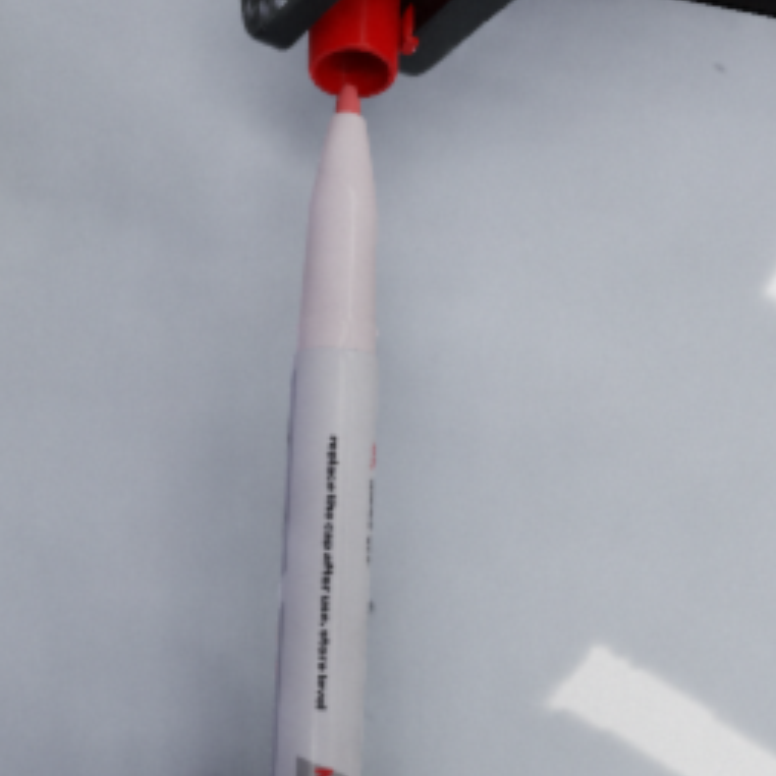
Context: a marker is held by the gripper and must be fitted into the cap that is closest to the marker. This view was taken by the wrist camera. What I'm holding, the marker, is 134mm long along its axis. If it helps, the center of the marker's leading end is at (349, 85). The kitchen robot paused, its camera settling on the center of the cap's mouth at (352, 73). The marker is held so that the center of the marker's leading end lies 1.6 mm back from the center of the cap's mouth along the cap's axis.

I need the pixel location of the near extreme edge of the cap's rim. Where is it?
(353, 49)
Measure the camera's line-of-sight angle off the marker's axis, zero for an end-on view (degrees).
63.3
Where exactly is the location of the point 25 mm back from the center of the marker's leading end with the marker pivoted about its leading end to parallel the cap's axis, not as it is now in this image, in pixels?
(343, 282)
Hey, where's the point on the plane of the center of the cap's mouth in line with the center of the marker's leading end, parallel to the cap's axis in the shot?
(349, 73)
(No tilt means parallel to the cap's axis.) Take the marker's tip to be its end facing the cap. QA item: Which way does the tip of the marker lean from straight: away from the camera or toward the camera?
The tip leans 7.5° toward the camera.
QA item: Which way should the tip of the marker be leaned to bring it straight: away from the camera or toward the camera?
The tip should be leaned 7.5° away from the camera.
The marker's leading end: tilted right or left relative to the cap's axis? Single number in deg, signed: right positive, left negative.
1.1
